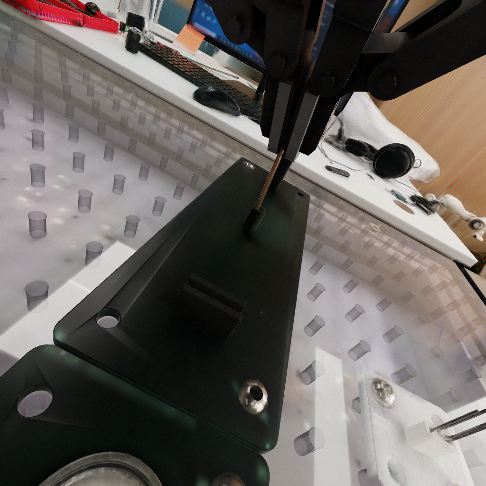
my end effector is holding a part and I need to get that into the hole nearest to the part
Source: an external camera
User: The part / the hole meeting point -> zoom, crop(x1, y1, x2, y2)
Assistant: crop(210, 150, 310, 250)
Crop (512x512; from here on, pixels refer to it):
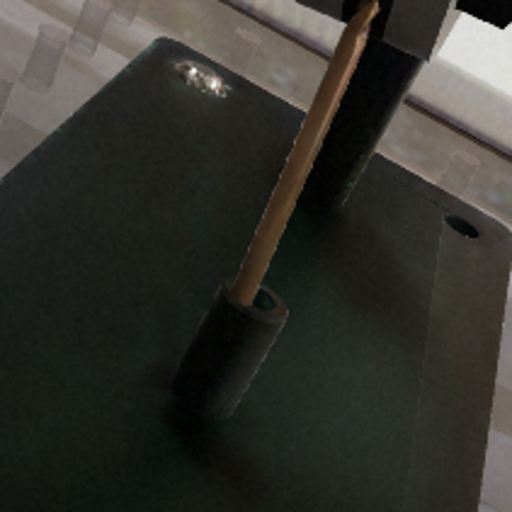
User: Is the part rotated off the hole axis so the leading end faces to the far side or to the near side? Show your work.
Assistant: If it were straight, the part would be seen about 63° from end-on
It's seen about 77° from end-on
Its tail end leans 77 - 63 = 14° to the far side, so its leading end points to the near side
Answer: near side
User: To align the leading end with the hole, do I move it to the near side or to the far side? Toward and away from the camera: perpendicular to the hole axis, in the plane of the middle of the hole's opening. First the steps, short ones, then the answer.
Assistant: Leading end at (239, 300), hole at (256, 297)
Gap along the axis ≈ 1.7 mm
Pushed straight in, it lands at (232, 314)
Its miss has a component of 26.9 px to the near side
Scale that way ≈ 4.32 px/mm
Offset = 26.9 / 4.32 = 6.2 mm
Answer: far side
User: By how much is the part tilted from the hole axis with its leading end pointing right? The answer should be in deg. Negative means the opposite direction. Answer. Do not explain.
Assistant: 5
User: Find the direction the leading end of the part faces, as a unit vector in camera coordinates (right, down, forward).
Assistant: [-0.38, 0.86, 0.35]
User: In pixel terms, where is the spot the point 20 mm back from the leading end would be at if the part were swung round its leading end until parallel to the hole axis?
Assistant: (332, 132)
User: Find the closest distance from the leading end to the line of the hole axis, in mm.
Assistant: 6.4
